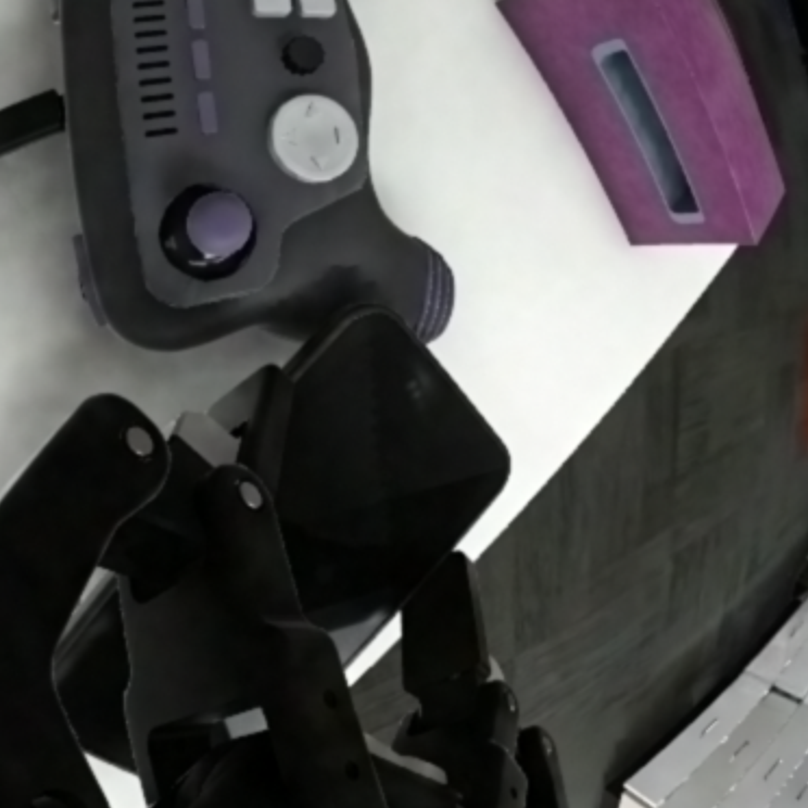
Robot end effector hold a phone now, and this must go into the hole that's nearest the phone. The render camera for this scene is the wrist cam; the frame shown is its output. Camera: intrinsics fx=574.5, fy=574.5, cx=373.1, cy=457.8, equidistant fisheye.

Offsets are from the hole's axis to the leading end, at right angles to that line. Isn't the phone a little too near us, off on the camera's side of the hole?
Yes
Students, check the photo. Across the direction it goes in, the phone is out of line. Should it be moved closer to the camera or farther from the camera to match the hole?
Farther
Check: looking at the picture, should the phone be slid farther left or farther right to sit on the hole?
Farther left
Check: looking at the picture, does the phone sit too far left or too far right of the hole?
Too far right
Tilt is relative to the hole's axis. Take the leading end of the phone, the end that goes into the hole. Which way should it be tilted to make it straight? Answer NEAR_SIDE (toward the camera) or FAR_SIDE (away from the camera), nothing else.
FAR_SIDE
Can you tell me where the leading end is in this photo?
[449, 382]
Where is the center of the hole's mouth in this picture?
[652, 135]
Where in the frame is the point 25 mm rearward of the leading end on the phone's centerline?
[385, 455]
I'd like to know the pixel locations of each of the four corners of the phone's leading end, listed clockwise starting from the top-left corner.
[371, 298], [389, 299], [516, 456], [495, 447]
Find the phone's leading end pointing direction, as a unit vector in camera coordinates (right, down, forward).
[0.66, -0.75, 0.09]
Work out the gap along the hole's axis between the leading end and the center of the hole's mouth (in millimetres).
138.8 mm
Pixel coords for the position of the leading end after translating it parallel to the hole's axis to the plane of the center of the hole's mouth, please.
[672, 135]
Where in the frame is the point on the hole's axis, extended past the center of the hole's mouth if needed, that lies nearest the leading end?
[427, 375]
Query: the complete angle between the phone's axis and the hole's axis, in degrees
5°
